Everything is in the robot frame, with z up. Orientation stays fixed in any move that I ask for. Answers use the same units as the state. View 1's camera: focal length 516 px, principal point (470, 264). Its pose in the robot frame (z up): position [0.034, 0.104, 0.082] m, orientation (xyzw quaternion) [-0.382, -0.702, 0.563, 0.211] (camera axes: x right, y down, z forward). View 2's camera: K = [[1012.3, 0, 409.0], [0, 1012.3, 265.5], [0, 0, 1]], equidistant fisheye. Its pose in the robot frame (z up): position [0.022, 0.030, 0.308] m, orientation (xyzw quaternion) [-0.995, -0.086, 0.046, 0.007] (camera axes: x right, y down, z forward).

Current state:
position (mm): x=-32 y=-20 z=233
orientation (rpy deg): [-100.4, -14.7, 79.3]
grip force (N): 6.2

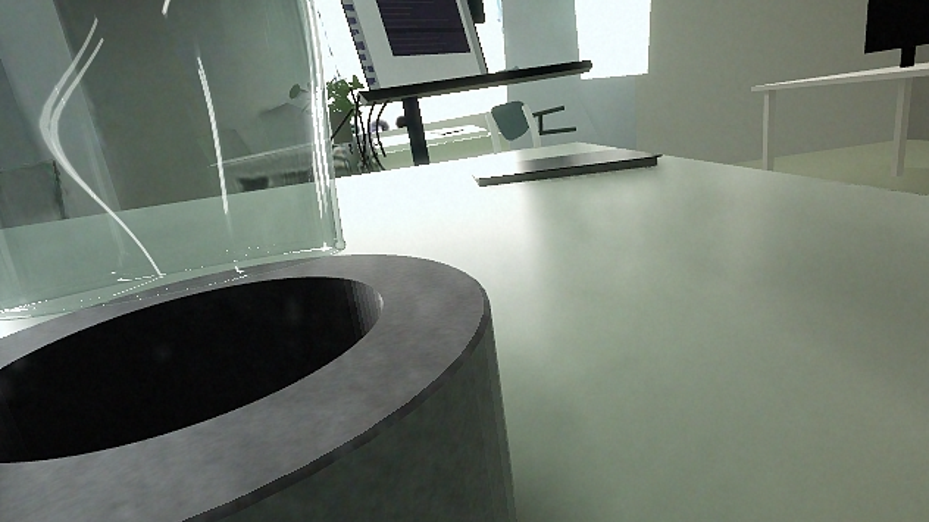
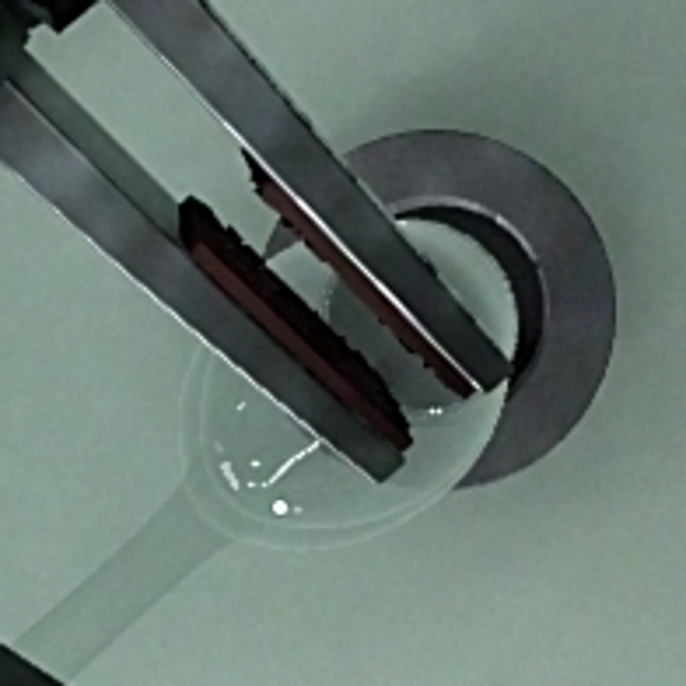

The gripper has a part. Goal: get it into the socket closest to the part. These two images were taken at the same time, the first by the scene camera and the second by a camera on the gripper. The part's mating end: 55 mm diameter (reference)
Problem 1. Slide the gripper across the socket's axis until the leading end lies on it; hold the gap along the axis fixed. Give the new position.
x=-29 y=-18 z=233
